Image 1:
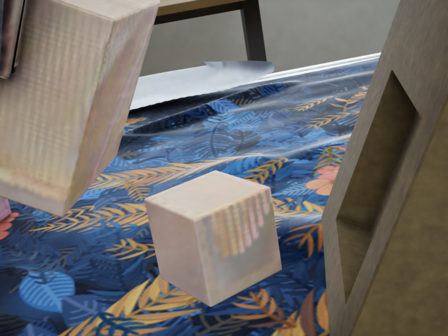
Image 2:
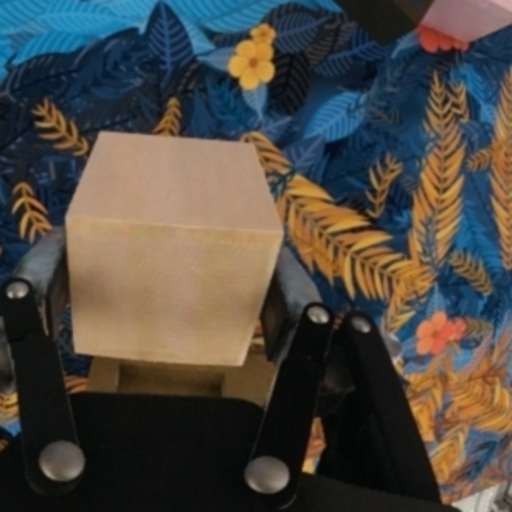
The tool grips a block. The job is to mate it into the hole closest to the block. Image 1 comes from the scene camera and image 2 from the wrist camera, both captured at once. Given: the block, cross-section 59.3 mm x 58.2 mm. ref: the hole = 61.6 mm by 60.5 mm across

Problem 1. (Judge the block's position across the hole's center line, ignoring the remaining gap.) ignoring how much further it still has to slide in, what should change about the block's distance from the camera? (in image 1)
make it farther

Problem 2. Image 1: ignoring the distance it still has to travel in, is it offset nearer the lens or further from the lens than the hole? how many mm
nearer the lens, 11 mm

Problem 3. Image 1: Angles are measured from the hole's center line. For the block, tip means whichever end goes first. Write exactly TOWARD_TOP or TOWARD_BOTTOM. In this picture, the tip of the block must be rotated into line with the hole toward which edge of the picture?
TOWARD_TOP

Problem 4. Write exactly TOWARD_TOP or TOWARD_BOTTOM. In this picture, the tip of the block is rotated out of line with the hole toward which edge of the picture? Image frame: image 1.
TOWARD_BOTTOM
